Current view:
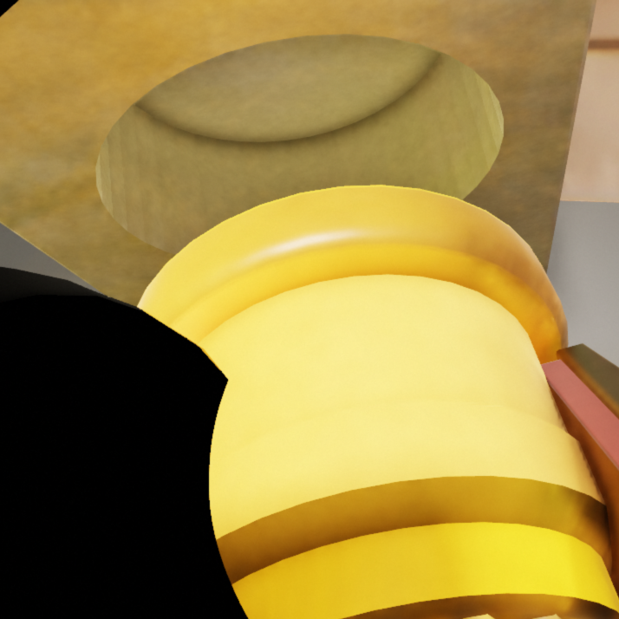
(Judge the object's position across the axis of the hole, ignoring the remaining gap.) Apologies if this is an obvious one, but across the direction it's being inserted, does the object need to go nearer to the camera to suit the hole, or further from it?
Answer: nearer
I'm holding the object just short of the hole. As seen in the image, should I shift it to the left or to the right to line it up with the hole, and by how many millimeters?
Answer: To the left, 0.9 mm
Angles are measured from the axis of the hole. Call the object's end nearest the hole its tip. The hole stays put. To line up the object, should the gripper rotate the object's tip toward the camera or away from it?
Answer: Rotate the tip 22° toward the camera.
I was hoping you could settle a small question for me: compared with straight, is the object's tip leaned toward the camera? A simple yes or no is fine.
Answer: No
